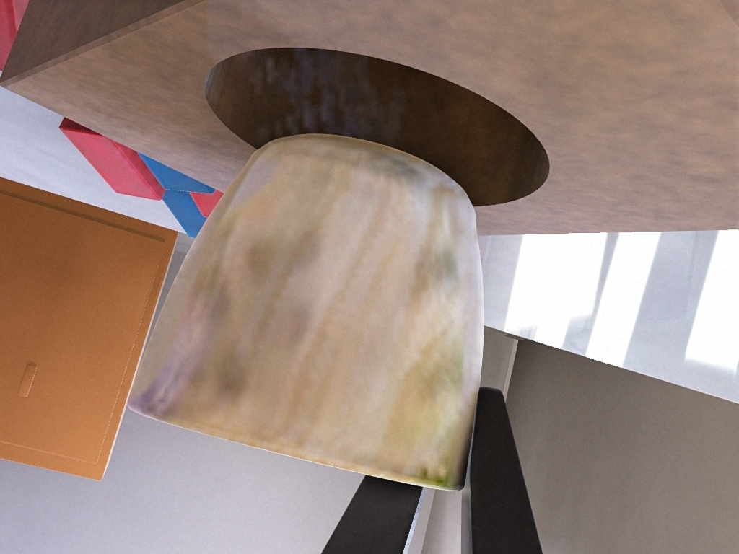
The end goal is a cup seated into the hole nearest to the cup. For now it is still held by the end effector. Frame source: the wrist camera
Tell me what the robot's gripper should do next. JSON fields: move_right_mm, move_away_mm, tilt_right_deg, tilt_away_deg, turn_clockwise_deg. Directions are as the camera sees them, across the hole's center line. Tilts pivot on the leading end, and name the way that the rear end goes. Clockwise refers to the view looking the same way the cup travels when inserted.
{"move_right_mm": -0.1, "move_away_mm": -10.5, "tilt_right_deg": 0, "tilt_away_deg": -1, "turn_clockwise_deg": 0}
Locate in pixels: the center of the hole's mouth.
x=374, y=141
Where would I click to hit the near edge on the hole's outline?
x=395, y=62
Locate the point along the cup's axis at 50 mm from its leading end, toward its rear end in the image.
x=296, y=447
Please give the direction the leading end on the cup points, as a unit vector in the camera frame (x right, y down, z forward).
[0.24, -0.95, 0.19]
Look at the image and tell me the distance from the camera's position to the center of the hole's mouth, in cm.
13.4 cm
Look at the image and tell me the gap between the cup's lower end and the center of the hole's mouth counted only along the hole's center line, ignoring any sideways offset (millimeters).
1.9 mm
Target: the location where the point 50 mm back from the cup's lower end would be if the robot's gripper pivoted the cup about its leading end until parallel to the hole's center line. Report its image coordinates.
x=295, y=447
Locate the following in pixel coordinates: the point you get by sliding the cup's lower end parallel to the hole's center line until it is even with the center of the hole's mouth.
x=369, y=162
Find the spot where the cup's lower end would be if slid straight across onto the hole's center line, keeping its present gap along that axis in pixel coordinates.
x=371, y=151
